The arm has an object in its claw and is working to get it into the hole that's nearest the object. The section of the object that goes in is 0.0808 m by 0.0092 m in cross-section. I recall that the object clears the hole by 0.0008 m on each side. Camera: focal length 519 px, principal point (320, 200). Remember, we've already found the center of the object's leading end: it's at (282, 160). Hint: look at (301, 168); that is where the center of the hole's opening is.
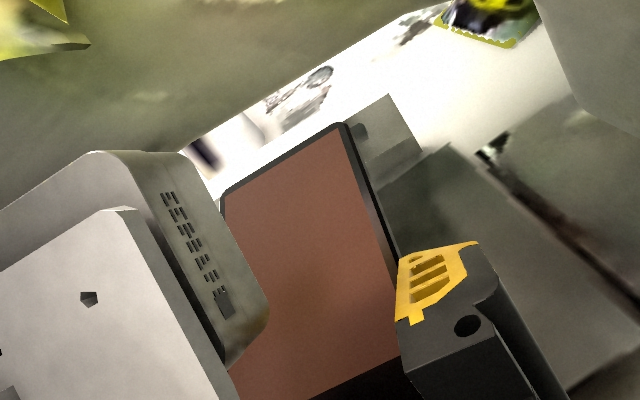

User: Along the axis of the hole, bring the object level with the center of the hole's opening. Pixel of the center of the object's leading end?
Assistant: (282, 159)
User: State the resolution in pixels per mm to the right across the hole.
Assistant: 1.8
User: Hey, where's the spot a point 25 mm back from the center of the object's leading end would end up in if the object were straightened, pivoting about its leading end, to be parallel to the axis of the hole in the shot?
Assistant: (282, 181)
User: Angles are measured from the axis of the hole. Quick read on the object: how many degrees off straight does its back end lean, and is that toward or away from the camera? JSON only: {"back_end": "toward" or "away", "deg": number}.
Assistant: {"back_end": "away", "deg": 10.6}
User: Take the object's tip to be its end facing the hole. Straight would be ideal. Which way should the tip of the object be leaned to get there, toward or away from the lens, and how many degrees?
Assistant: Away from the lens, 10.6°
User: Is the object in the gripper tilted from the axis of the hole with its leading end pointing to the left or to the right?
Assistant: Left
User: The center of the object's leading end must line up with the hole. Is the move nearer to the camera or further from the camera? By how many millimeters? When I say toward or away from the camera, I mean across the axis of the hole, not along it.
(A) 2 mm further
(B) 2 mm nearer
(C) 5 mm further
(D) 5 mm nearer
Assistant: C
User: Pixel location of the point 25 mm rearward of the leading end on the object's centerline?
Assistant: (287, 188)
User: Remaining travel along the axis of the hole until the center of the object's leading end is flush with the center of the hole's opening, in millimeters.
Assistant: 1 mm
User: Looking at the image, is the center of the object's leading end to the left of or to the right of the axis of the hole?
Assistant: Left
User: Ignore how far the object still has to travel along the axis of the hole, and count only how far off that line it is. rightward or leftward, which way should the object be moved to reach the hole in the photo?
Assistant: rightward
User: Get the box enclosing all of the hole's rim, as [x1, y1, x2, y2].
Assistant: [234, 121, 371, 212]
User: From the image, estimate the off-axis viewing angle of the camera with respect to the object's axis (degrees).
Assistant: 34.6
